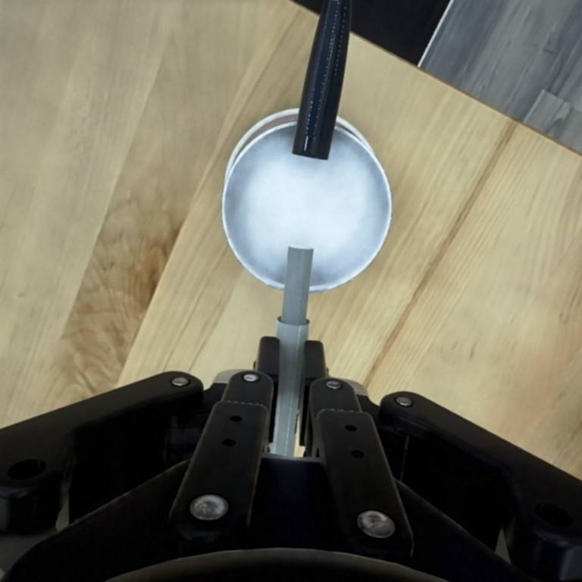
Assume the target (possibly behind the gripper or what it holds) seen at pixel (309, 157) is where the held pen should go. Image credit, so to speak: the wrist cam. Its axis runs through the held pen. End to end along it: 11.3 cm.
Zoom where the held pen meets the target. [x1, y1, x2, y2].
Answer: [150, 80, 430, 360]
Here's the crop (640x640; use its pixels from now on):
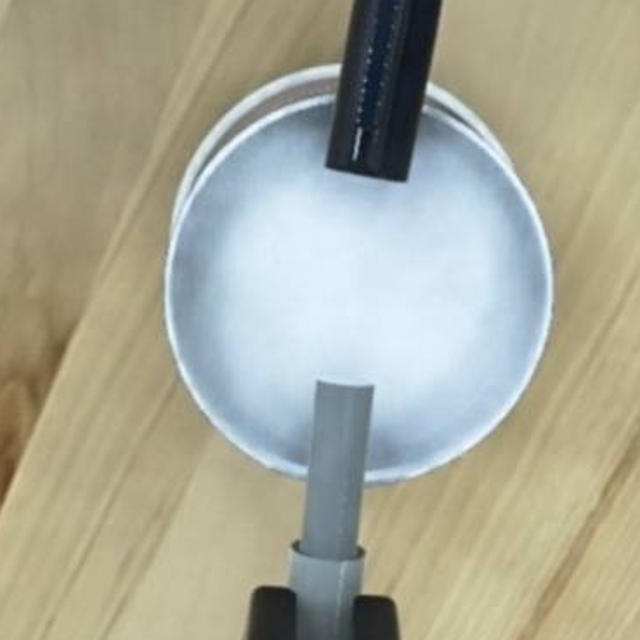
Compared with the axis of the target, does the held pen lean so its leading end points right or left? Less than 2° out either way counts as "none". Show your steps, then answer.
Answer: Leading end at (345, 380)
30 mm back along its center line: (326, 569)
If it were straight, that would be at (310, 565)
The difference has a component of 16.1 px right
At about 6.34 px/mm, that's 16.1 / 6.34 = 2.5 mm
Its back end leans asin(2.5 / 30) = 5° that way, so its leading end points left
Answer: Left
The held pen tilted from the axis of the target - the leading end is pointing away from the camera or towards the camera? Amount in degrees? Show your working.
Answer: If it were straight, the held pen would be seen about 100° from end-on
It's seen about 98° from end-on
Its back end leans 100 - 98 = 2° towards the camera, so its leading end points away from the camera
Answer: Away, 2°
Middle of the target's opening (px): (365, 176)
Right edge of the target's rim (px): (400, 183)
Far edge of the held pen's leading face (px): (346, 376)
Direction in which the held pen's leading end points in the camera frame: [0.10, -0.97, -0.24]
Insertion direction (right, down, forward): [0.18, -0.95, -0.26]
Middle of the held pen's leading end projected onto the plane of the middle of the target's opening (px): (383, 179)
